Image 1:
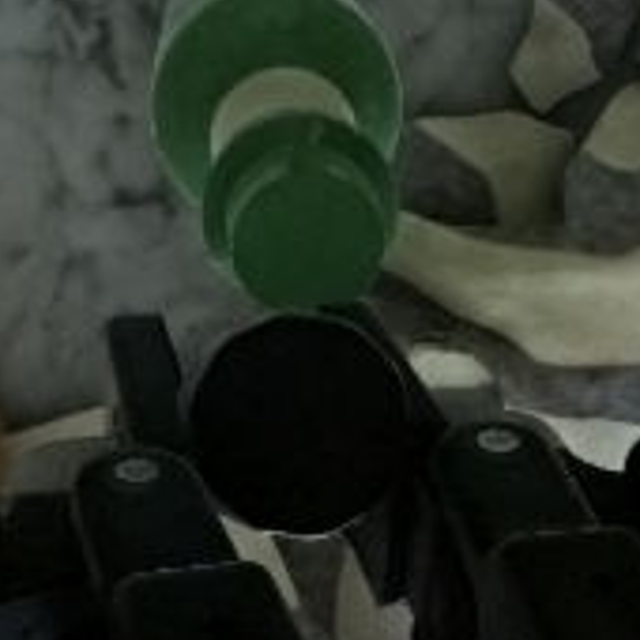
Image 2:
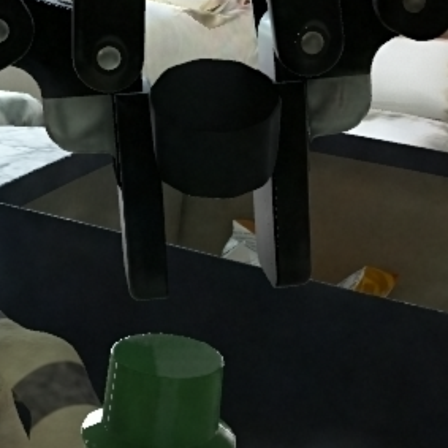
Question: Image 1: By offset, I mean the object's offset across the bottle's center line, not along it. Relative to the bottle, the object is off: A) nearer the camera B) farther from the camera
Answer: B
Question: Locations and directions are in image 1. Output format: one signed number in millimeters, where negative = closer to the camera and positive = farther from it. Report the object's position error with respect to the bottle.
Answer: 8.2
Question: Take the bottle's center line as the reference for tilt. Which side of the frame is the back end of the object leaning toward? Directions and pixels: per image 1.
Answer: Right
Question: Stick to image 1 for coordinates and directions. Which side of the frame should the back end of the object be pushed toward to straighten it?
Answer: Left
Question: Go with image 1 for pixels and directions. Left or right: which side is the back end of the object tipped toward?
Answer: Right
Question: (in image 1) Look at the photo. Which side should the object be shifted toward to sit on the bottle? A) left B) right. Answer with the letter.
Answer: B
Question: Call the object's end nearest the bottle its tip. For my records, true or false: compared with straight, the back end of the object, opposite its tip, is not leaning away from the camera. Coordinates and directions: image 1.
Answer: True
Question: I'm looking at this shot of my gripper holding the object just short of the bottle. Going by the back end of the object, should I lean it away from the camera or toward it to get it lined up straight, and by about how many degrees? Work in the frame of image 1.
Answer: Away from the camera, 23°
